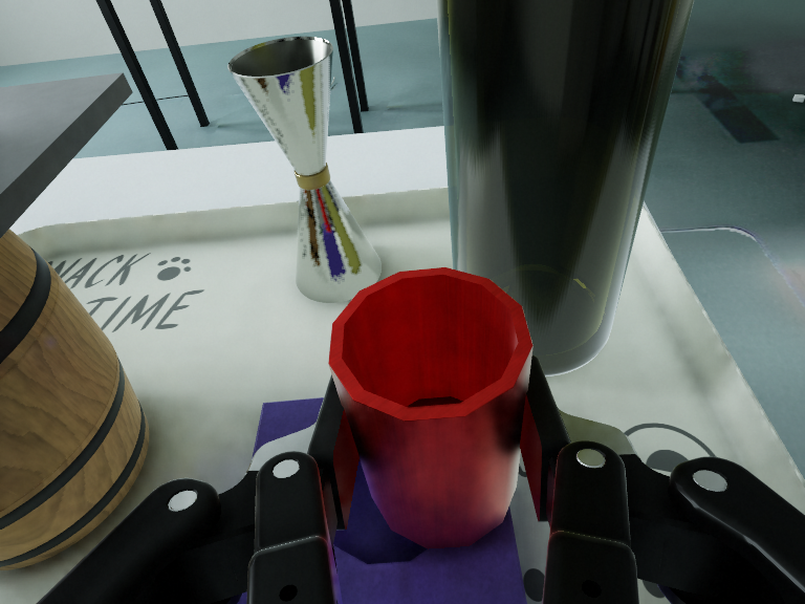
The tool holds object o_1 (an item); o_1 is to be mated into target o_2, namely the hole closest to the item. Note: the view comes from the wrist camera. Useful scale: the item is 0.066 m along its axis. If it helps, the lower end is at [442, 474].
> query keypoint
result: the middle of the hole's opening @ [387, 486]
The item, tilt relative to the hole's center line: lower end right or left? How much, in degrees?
left, 1°
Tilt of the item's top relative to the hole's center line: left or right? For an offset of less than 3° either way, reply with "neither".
neither
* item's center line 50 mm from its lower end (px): [432, 377]
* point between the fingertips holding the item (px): [435, 385]
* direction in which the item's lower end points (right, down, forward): [0.10, 0.71, 0.70]
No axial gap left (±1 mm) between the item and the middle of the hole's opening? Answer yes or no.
yes
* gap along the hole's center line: 0.6 mm
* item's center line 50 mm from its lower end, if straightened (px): [430, 378]
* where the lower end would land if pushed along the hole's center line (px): [442, 475]
